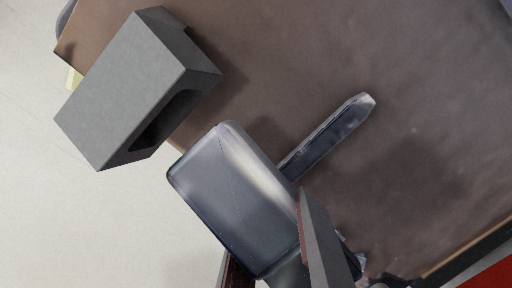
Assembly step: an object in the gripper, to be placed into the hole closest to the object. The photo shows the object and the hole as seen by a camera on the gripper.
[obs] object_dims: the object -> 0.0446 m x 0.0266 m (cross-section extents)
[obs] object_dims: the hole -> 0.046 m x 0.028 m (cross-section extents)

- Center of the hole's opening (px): [166, 120]
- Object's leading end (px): [197, 144]
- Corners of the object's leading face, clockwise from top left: [162, 172], [217, 121], [230, 117], [180, 163]
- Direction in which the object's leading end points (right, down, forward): [-0.65, -0.76, 0.00]
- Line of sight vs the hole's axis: 71.3°
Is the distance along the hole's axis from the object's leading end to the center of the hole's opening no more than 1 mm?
No
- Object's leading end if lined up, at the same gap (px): [190, 148]
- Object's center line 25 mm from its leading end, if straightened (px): [228, 179]
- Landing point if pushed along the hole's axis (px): [174, 117]
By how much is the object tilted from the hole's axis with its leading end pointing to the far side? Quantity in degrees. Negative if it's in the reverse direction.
-6.1
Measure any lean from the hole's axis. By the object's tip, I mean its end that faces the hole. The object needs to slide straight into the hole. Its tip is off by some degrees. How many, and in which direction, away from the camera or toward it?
6.1 degrees, toward the camera.
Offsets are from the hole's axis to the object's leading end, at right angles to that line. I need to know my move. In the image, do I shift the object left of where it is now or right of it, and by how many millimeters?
Left of it, 4.2 mm
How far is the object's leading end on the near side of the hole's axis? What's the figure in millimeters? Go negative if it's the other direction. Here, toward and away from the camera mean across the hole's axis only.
-3.9
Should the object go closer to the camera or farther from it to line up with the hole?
Closer
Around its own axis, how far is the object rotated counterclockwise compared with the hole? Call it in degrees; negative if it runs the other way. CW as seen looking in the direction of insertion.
-2.7
